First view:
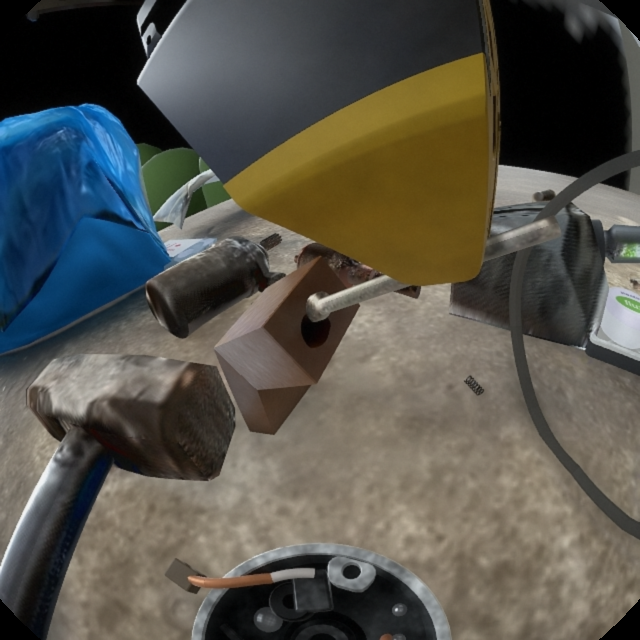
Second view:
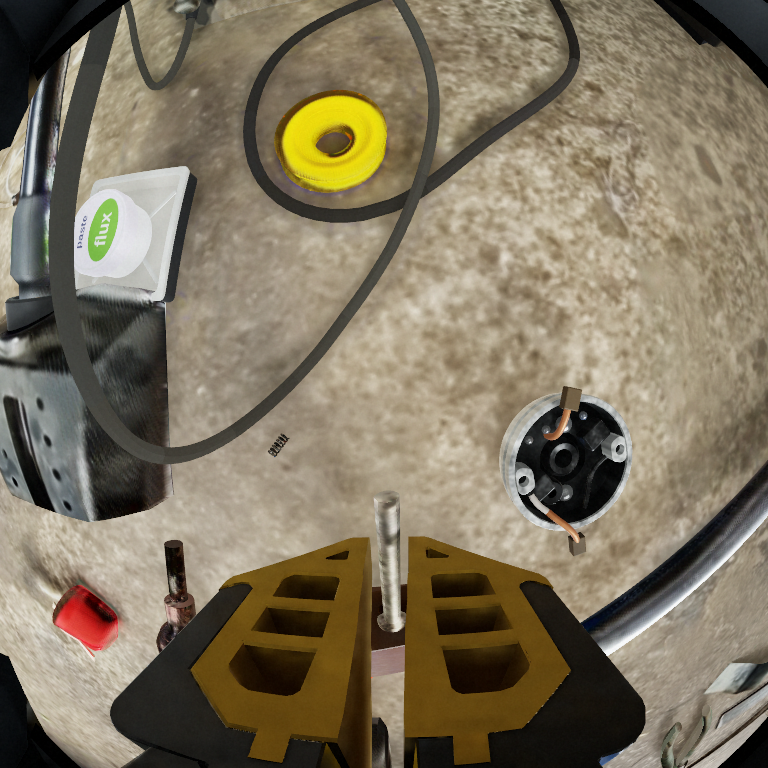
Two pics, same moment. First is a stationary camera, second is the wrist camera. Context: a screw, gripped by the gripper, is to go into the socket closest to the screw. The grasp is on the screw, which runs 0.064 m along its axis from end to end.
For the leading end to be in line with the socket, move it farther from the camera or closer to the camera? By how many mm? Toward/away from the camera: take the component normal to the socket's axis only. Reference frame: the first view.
Farther, 0.2 mm
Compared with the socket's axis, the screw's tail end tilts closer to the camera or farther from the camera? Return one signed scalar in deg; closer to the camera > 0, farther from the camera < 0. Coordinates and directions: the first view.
1
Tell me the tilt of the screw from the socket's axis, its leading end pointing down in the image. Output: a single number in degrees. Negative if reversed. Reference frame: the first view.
-2
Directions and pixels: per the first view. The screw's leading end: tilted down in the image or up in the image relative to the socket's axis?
Up
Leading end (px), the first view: (315,307)
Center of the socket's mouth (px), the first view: (315,328)
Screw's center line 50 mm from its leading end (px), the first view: (490,246)
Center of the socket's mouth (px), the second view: (397,612)
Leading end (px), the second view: (392,623)
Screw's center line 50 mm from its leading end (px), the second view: (388,537)
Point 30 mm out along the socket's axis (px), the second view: (394,571)
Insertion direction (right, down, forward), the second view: [0.06, 0.84, 0.55]
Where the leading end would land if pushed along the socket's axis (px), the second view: (393,626)
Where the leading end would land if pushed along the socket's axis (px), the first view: (308,310)
